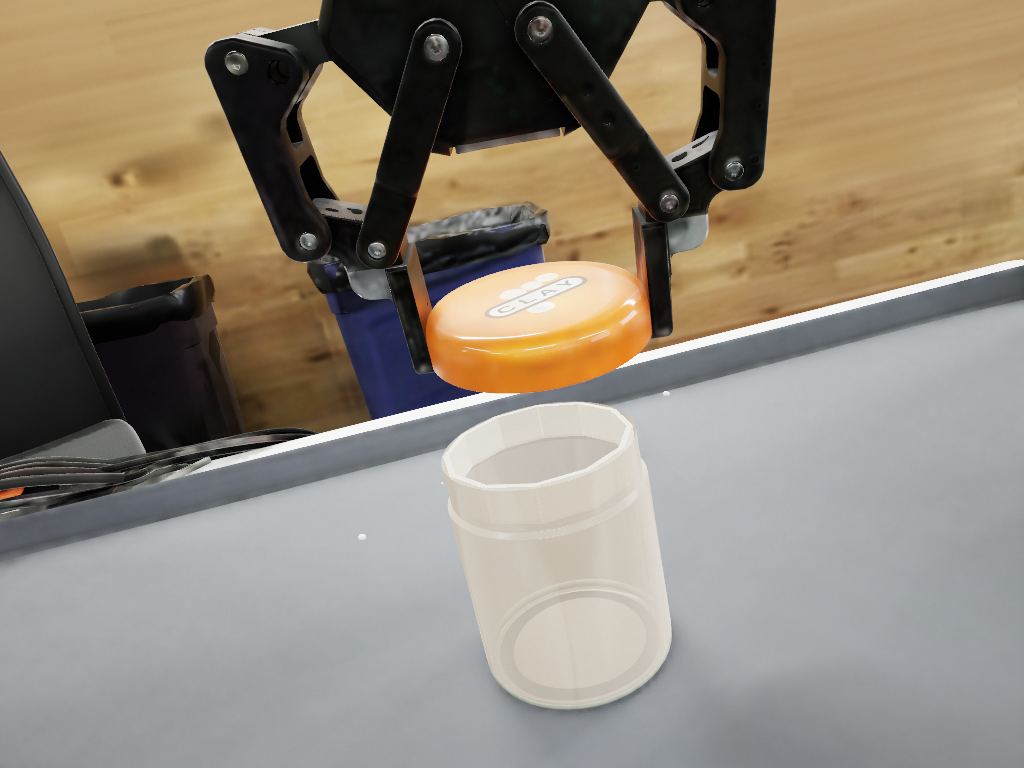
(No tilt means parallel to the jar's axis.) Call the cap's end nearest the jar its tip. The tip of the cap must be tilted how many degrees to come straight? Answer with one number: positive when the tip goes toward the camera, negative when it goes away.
+7.7°
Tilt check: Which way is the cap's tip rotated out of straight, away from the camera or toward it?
The tip is rotated 7.7° away from the camera.
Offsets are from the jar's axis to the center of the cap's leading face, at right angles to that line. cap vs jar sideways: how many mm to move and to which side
7.9 mm, left
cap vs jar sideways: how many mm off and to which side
7.9 mm, right
